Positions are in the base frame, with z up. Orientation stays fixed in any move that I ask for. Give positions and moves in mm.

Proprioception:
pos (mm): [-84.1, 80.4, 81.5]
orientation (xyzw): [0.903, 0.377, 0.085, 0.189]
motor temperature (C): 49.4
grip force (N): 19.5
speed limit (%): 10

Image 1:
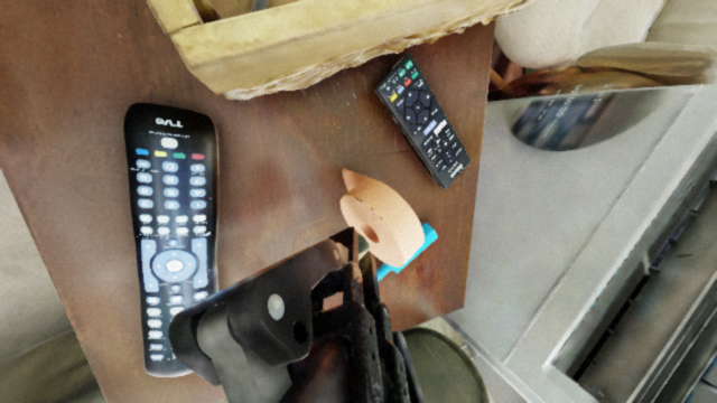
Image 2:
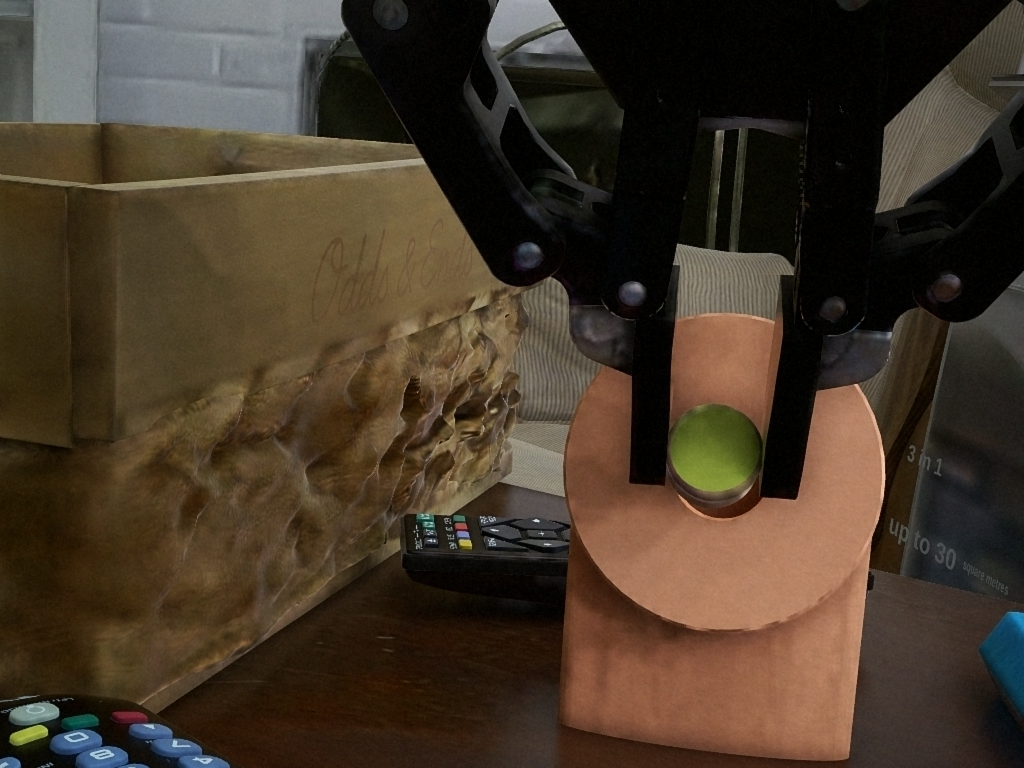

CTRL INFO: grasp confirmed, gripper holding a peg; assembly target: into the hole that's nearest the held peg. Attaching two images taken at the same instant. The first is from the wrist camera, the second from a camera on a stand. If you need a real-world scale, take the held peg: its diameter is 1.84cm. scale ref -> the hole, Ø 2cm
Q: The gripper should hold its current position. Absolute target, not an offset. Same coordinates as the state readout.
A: [-84.1, 80.4, 81.5]
